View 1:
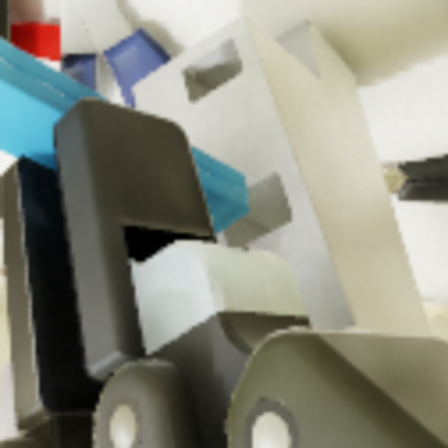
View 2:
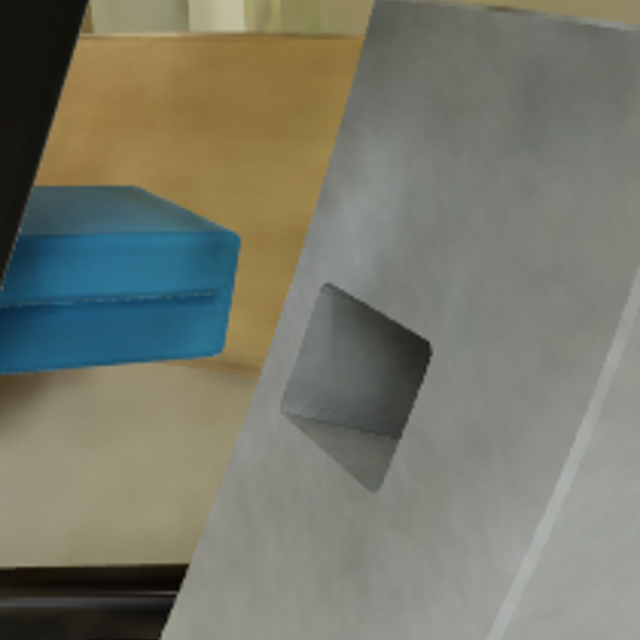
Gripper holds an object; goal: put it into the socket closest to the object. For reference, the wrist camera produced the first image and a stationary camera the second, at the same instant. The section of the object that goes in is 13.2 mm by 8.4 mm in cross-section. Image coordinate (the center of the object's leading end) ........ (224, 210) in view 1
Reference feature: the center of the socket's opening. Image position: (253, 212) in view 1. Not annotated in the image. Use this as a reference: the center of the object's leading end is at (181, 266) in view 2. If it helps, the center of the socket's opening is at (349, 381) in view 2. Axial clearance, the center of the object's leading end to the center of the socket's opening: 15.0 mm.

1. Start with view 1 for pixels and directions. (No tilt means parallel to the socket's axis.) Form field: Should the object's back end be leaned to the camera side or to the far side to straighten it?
The back end should be leaned 15.4° to the camera side.
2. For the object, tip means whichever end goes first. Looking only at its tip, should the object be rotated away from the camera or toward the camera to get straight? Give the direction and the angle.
Away from the camera, 15.4°
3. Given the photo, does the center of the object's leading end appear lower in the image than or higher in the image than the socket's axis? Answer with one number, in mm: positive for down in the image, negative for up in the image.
2.2
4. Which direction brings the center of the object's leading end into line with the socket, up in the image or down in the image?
up
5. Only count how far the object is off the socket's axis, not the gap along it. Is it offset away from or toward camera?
Toward
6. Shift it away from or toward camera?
Away
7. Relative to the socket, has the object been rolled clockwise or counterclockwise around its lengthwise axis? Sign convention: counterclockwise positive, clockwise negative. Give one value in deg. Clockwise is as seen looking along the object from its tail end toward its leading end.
-0.9
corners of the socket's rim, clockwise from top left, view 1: (216, 205), (278, 171), (294, 219), (229, 254)
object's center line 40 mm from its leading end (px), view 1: (36, 116)
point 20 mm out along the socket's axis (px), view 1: (196, 182)
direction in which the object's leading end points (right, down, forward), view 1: [0.73, 0.48, 0.49]
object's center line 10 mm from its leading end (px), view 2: (45, 270)
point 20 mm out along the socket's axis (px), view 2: (98, 324)
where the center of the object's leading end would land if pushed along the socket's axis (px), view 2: (362, 312)
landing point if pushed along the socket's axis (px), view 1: (265, 231)
